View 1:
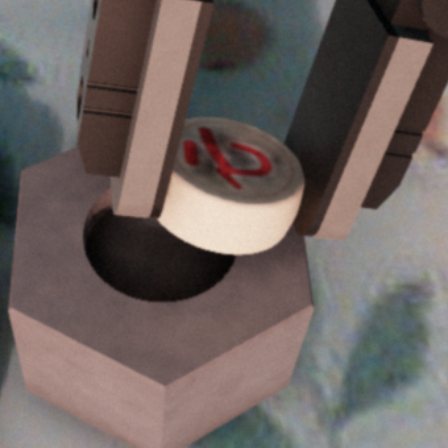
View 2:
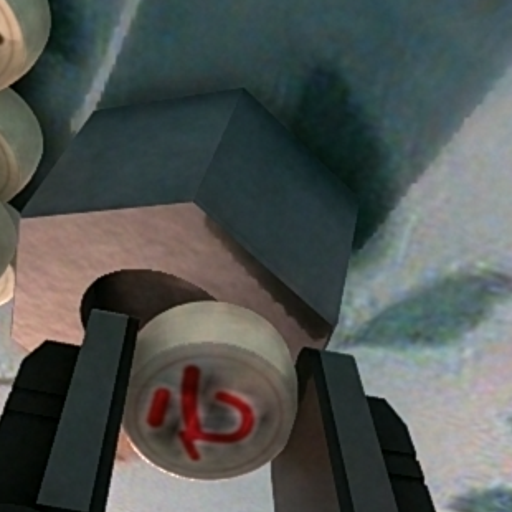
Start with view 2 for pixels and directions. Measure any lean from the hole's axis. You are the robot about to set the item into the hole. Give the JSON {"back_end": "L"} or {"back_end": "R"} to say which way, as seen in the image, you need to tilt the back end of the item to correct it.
{"back_end": "L"}
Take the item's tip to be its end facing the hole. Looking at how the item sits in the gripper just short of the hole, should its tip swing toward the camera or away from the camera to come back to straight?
Its tip should swing 16° toward the camera.
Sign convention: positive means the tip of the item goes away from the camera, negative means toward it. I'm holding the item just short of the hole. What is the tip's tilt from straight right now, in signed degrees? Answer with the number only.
16
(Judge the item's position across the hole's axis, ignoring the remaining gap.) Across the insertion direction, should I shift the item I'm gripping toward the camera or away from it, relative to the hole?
I should shift it away from the camera.
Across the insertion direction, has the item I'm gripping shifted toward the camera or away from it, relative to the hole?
It has shifted toward the camera.
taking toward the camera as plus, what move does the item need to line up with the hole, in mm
-2.4 mm
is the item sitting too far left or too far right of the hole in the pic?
too far right
